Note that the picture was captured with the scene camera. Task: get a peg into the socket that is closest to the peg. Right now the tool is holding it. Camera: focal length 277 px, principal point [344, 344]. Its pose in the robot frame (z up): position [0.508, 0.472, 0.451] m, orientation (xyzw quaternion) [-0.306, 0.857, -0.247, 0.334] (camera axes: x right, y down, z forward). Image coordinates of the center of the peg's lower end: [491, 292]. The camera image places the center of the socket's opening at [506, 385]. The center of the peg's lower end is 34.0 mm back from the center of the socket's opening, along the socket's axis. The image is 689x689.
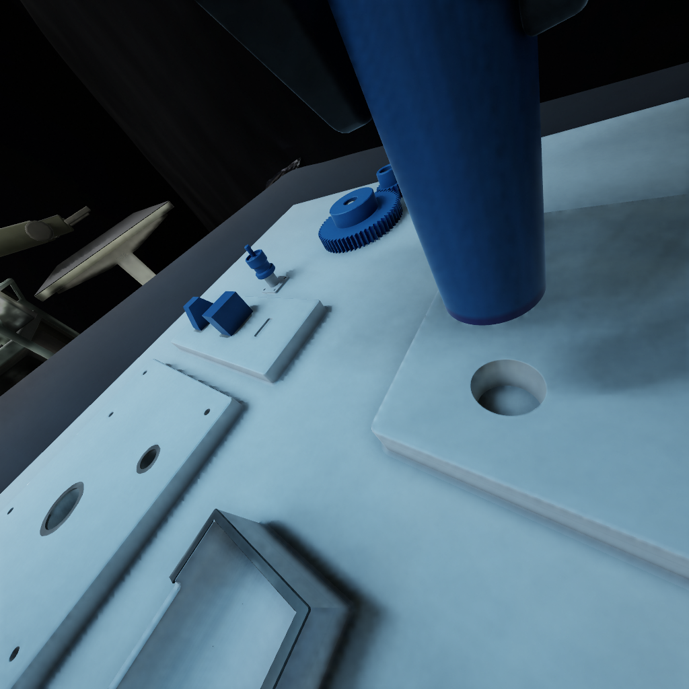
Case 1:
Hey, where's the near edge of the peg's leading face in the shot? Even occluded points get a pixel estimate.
[493, 326]
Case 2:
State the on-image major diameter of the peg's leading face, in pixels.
104 px
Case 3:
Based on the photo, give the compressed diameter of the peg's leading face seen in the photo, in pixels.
62 px
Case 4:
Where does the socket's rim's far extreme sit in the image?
[503, 359]
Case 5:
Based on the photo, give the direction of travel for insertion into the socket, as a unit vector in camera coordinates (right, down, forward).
[0.42, 0.63, 0.65]
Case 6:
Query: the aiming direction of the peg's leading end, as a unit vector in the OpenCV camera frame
[0.49, 0.59, 0.64]
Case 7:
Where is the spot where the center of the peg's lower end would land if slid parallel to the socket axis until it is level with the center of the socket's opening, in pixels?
[500, 390]
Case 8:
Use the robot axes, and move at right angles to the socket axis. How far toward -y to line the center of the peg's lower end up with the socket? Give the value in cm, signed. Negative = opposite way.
+0.21
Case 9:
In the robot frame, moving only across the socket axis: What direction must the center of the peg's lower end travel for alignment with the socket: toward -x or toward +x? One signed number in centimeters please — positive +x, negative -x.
-0.02
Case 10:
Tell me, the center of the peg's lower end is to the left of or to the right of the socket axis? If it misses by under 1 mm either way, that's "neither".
left
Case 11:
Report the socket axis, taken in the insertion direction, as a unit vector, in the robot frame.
[0.00, 0.00, -1.00]
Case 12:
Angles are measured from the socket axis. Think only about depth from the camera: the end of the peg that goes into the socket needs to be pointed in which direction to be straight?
Toward the camera
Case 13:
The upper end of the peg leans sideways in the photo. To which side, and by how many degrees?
Left, 4.1°
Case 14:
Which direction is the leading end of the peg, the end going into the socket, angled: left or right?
right
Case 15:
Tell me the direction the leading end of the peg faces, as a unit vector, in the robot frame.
[-0.04, -0.07, -1.00]
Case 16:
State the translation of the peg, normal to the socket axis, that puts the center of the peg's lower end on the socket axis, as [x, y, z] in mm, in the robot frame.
[-0.2, -2.1, 0.0]
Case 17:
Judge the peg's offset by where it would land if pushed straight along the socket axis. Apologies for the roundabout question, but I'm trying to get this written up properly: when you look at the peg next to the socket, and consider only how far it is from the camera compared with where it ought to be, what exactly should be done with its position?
Move it farther from the camera
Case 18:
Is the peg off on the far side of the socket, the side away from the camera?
No
